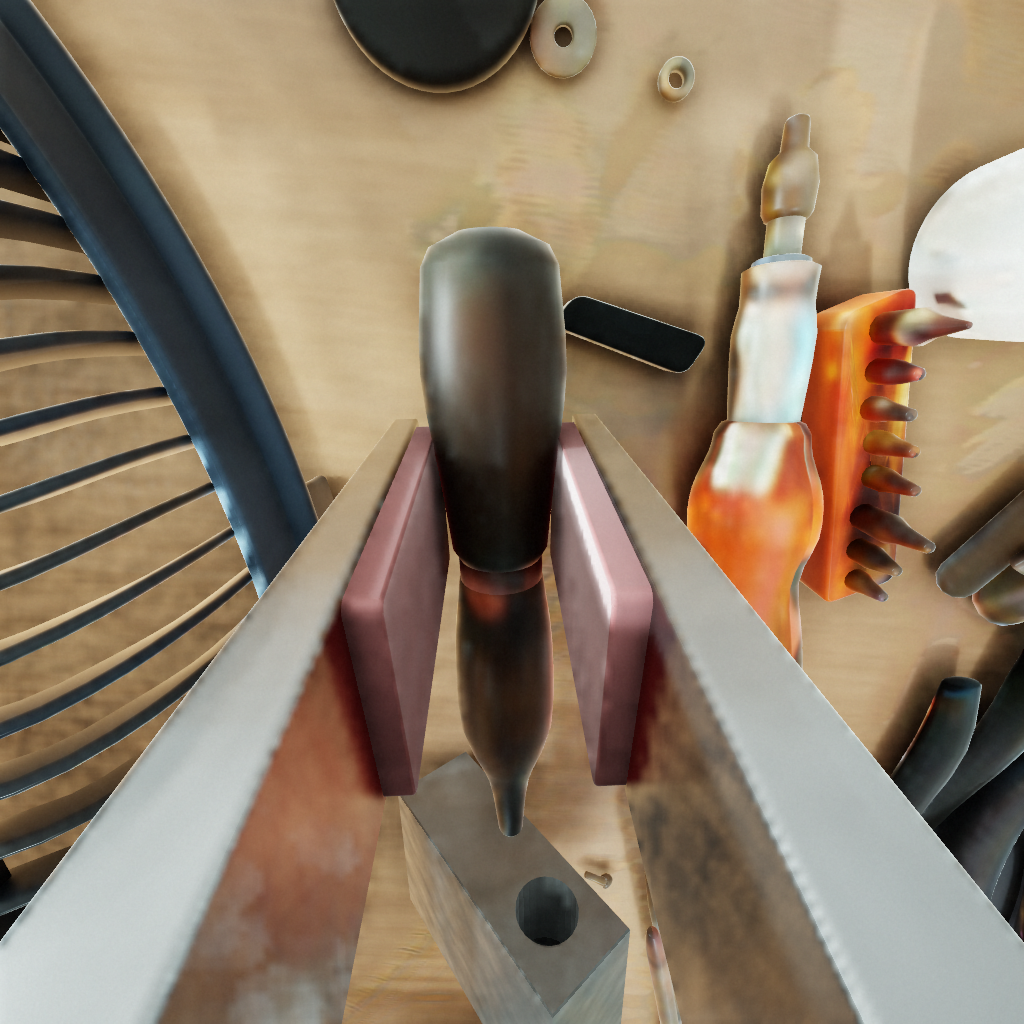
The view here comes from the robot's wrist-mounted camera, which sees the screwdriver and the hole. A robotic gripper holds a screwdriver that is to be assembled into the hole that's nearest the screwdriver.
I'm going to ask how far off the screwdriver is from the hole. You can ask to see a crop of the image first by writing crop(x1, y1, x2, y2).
crop(360, 554, 830, 1024)
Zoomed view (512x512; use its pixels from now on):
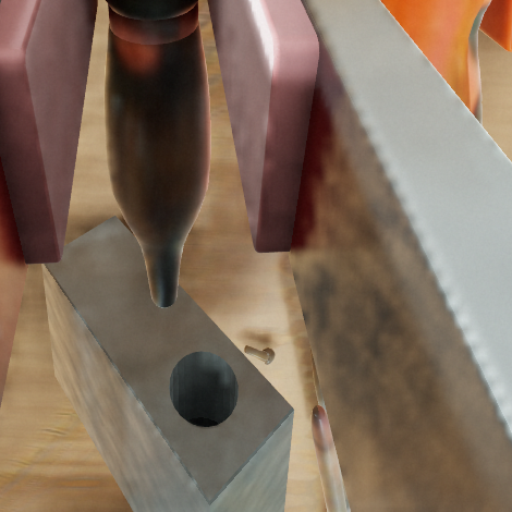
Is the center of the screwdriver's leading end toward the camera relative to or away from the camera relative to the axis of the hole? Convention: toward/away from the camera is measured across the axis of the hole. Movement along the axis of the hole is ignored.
toward
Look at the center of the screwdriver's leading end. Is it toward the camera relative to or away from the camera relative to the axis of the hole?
toward
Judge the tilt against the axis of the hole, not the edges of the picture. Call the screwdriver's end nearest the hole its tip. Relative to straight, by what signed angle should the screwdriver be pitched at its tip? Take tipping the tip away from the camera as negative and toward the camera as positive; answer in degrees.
+2°
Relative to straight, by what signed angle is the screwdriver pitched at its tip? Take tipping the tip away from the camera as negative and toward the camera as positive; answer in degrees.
-2°
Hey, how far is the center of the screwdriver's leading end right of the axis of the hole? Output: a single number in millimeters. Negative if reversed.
-7.6
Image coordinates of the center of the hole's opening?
[203, 386]
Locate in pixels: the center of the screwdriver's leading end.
[164, 299]
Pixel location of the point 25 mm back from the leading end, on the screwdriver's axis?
[160, 194]
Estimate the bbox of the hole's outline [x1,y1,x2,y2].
[169, 351, 238, 427]
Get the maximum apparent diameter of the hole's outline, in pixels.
77 px
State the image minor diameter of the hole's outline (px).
69 px
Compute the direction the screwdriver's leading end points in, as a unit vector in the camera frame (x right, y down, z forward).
[0.02, 0.93, 0.36]
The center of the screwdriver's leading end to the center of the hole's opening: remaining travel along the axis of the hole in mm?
28.7 mm
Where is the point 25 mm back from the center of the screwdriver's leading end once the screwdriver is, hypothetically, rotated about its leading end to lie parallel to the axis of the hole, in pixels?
[162, 190]
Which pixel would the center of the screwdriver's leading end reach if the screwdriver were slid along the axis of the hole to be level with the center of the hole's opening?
[166, 404]
